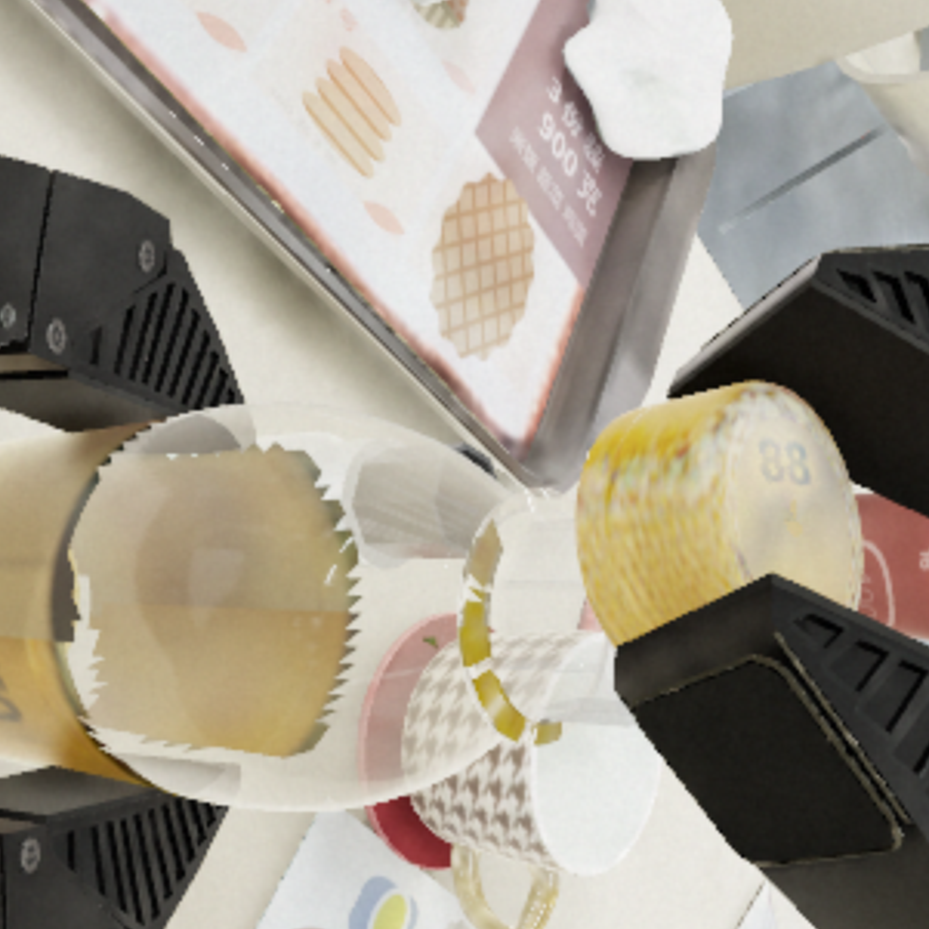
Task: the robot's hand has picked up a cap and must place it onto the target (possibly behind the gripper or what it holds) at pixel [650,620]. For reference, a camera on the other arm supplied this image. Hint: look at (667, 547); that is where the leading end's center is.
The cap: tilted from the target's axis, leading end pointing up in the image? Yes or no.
No
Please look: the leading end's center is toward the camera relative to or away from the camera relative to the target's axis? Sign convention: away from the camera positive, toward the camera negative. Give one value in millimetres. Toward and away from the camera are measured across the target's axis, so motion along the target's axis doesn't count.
-6.1
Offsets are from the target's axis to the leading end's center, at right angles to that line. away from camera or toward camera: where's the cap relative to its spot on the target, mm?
toward camera, 6.1 mm
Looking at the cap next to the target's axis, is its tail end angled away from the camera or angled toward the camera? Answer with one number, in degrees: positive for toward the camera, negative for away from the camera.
+8.6
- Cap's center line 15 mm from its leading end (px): (783, 525)
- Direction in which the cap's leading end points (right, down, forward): [-0.75, 0.12, 0.65]
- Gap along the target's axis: 5.5 mm
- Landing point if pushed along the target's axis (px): (624, 547)
